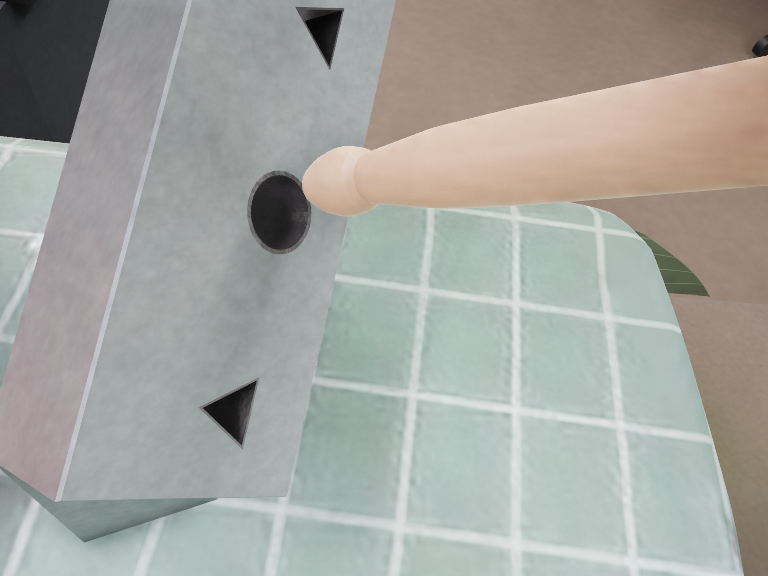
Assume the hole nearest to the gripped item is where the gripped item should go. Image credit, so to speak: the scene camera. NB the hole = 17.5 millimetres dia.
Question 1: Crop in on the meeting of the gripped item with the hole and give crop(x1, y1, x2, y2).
crop(170, 0, 550, 380)
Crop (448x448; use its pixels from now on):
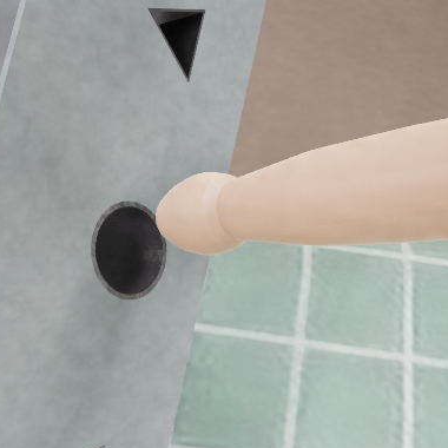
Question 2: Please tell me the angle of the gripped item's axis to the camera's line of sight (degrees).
40°
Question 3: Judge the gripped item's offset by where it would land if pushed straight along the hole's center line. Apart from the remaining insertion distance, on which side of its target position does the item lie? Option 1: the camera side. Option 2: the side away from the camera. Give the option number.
1
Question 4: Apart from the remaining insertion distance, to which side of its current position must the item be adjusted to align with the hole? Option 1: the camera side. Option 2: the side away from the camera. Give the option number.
2
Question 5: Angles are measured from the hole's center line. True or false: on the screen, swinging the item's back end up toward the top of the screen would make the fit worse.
True
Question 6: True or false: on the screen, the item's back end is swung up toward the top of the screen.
True
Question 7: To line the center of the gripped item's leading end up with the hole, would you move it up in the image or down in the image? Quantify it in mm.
Down, 5.8 mm
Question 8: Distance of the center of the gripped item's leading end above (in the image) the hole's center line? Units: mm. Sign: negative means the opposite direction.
5.8
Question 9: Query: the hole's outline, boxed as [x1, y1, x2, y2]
[95, 206, 163, 294]
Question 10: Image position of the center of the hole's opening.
(130, 250)
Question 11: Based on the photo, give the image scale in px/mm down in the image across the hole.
5.0
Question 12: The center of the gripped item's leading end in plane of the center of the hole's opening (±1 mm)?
No
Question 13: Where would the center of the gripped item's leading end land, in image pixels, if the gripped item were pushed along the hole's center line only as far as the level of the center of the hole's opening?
(124, 221)
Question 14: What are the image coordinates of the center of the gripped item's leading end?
(169, 219)
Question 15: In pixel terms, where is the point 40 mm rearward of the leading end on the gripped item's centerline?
(339, 195)
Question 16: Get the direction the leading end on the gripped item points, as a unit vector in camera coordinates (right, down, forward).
[-0.71, -0.02, 0.70]
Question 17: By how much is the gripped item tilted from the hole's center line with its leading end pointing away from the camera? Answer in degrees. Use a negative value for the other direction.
4
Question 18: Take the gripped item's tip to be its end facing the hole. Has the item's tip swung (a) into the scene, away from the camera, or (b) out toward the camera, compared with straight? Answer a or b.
a
